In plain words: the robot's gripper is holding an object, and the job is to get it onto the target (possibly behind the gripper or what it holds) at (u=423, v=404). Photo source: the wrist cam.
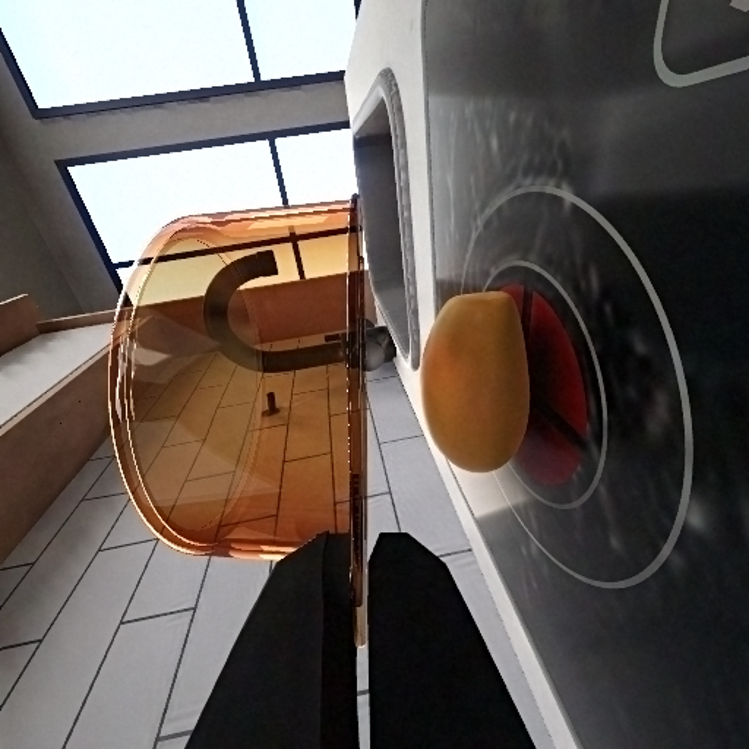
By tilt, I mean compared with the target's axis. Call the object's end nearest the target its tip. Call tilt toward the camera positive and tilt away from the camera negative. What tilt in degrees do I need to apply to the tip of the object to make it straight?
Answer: -2°

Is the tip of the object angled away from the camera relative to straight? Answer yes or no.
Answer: no

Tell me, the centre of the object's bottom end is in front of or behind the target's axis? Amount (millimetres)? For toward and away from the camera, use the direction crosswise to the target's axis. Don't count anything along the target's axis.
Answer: Behind, 1.2 mm

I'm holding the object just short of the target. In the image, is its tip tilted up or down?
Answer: Down

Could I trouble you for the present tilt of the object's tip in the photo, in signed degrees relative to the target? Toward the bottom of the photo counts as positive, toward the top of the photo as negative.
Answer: +9°
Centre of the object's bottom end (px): [364, 380]
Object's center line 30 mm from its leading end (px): [246, 382]
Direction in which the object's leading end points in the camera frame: [1.00, -0.02, 0.01]
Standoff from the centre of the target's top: 13.5 mm
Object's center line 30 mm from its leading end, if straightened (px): [246, 401]
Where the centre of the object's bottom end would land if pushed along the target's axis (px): [416, 371]
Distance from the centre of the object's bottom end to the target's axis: 8.7 mm
